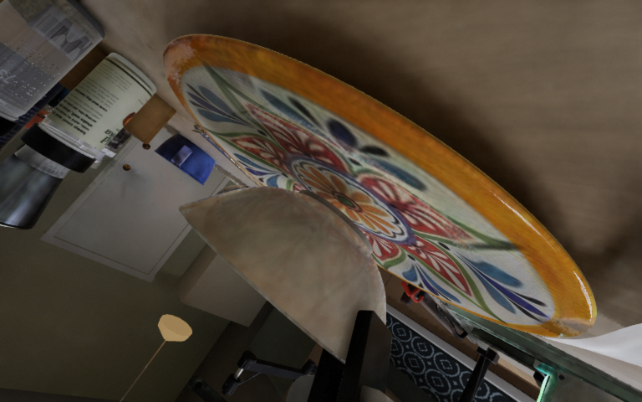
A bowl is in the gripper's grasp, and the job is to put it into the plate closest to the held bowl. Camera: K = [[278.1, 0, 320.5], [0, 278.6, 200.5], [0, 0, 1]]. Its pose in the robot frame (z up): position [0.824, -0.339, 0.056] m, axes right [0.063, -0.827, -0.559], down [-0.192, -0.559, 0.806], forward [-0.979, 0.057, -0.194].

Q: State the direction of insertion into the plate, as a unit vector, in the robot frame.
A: [0.00, 0.00, -1.00]
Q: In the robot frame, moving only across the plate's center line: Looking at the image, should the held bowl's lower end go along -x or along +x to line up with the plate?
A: -x
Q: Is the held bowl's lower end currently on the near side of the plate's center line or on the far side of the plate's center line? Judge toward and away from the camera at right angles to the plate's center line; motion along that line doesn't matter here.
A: Near side
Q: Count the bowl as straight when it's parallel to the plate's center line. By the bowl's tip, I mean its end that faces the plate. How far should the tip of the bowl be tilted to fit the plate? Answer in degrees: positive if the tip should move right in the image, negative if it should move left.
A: -6°
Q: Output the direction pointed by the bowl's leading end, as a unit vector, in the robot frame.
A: [-0.09, -0.11, -0.99]
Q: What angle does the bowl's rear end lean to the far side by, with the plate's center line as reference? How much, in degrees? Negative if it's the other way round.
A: -5
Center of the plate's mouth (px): x=338, y=214
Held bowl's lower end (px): x=333, y=222
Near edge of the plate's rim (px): x=377, y=155
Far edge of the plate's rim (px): x=327, y=230
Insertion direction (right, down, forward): [0.56, -0.81, 0.19]
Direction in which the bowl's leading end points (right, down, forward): [0.64, -0.72, 0.27]
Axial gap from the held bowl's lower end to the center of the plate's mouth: 9.3 mm
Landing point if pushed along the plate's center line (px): x=341, y=210
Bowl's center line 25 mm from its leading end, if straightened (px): x=312, y=255
